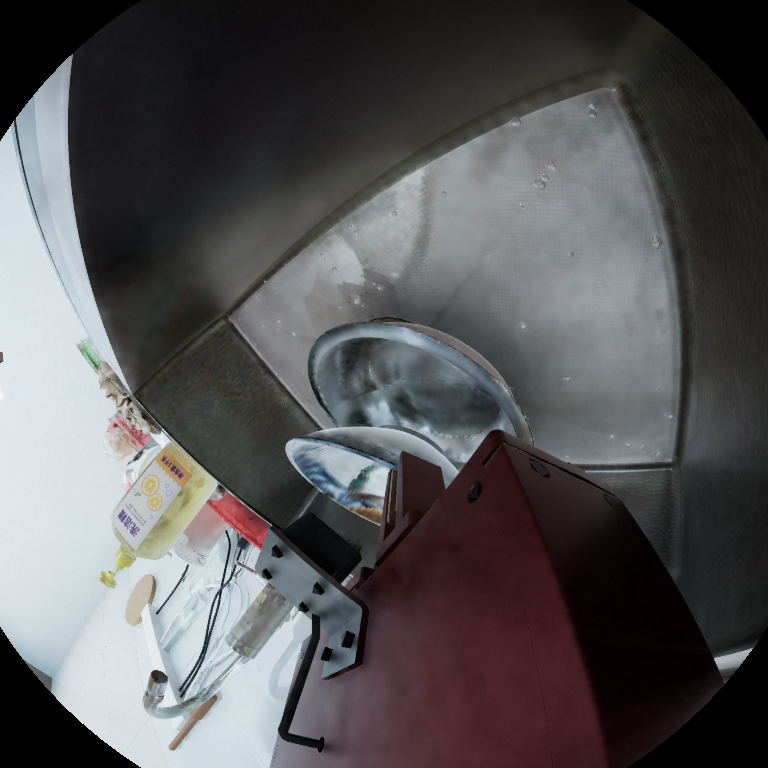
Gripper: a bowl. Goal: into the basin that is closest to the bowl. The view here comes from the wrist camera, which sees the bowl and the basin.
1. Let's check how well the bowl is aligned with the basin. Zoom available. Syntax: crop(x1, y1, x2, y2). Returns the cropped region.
crop(250, 190, 680, 620)
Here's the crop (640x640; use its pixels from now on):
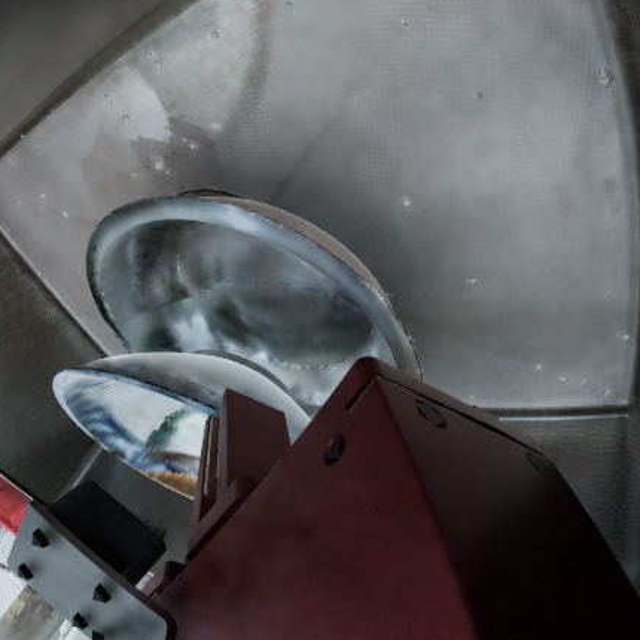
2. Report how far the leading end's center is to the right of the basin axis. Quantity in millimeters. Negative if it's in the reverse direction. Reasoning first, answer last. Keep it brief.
Leading end at [236, 385], basin at [236, 354]
Gap along the axis ≈ 23.1 mm
Pushed straight in, it lands at [254, 354]
Its miss has a component of 15.4 px to the right
Scale that way ≈ 1.68 px/mm
Offset = 15.4 / 1.68 = 9.2 mm
Final answer: 9.2
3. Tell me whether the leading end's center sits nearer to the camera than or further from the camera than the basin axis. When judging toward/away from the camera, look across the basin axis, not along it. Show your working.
Leading end at [236, 385], basin at [236, 354]
Gap along the axis ≈ 23.1 mm
Pushed straight in, it lands at [254, 354]
Its miss has a component of 9.1 px nearer to the camera
Scale that way ≈ 0.85 px/mm
Offset = 9.1 / 0.85 = 10.7 mm
Final answer: nearer
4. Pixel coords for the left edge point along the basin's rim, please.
[100, 274]
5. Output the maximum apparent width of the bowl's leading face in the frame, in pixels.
118
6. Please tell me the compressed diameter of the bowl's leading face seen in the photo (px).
51
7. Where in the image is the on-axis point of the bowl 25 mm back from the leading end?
[218, 423]
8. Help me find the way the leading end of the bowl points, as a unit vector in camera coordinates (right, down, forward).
[0.41, -0.72, 0.56]
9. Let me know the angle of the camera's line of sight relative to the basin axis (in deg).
60
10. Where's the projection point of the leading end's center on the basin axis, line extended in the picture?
[218, 384]
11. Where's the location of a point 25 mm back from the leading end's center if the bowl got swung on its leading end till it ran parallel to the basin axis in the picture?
[215, 421]
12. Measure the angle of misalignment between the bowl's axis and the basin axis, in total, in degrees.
5
